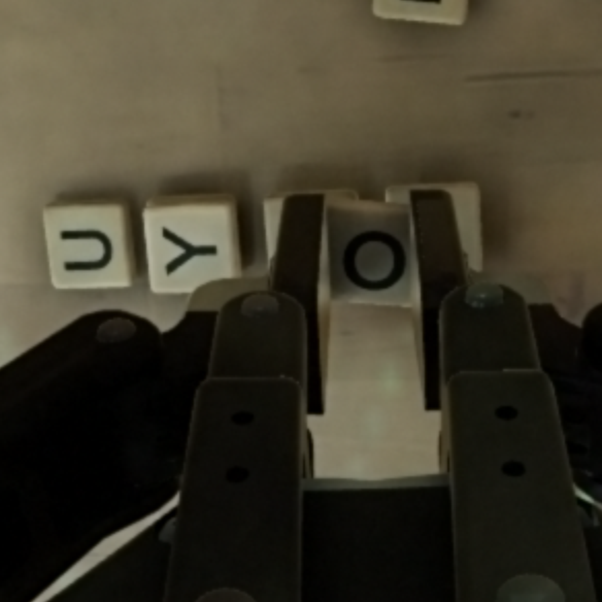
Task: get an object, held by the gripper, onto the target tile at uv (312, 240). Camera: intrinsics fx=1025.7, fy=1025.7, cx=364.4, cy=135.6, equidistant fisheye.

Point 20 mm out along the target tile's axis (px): (301, 266)
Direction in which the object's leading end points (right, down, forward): [0.03, -0.37, 0.93]
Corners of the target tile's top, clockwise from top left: (261, 196), (355, 191), (362, 283), (269, 287)
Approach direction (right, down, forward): [0.05, -0.14, 0.99]

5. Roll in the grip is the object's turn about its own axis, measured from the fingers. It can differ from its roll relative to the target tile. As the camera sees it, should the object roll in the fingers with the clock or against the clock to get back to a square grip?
against the clock

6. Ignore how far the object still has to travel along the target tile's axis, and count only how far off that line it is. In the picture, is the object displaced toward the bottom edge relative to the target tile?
No

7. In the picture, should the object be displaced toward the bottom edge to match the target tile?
Yes

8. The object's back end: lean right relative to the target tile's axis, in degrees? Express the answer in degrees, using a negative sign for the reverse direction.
0.8

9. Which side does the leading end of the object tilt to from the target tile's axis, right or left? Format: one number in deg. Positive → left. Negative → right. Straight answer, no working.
0.8
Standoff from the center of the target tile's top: 23 mm
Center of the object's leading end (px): (373, 248)

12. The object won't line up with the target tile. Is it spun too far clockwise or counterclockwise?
It's spun 8.3° too far clockwise.
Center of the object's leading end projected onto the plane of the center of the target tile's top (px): (378, 219)

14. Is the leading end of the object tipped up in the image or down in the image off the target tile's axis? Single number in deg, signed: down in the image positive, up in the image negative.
-13.5

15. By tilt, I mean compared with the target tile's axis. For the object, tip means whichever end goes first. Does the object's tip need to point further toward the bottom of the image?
Yes
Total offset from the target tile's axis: 14 mm
